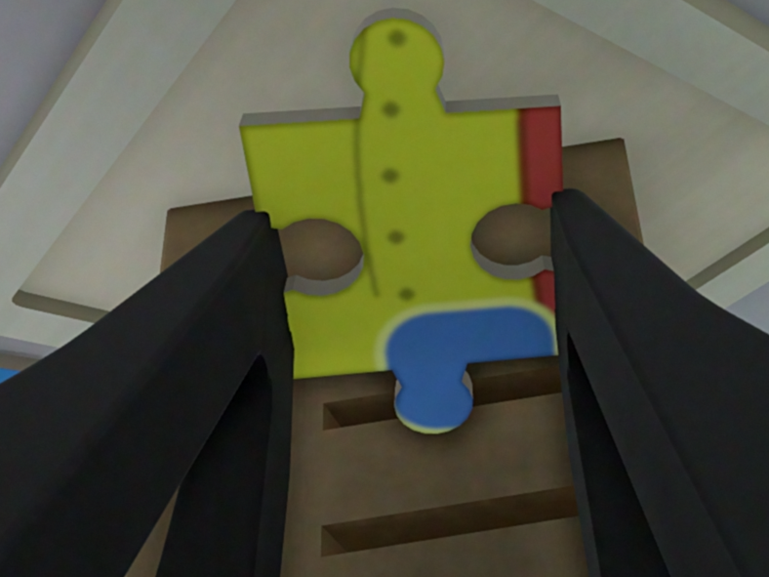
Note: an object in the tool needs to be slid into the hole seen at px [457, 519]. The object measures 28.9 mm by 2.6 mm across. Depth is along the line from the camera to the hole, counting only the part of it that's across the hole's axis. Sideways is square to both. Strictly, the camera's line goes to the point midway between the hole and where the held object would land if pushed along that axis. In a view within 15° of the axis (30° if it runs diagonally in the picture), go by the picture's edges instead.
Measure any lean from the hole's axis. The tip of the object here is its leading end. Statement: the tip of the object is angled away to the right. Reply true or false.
false
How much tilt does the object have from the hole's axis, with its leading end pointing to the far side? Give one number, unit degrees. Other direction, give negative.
-20.1
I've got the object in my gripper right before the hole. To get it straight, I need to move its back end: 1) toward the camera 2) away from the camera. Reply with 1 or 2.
1
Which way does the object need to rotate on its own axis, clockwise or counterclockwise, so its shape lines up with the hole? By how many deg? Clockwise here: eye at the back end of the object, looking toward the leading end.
clockwise, 1.4°
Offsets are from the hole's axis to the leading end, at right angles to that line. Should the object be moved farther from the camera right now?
No
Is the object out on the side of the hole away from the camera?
Yes
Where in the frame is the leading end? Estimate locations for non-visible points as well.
(437, 425)
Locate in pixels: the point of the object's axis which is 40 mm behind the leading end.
(401, 91)
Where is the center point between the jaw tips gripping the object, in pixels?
(419, 251)
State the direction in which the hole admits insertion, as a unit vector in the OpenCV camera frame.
[0.08, 0.56, 0.83]
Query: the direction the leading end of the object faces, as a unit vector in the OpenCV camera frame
[0.01, 0.86, 0.51]
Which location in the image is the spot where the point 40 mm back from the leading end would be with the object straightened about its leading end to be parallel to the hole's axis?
(331, 229)
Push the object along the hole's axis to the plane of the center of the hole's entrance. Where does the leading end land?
(442, 435)
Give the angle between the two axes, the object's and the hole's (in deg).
26.0°
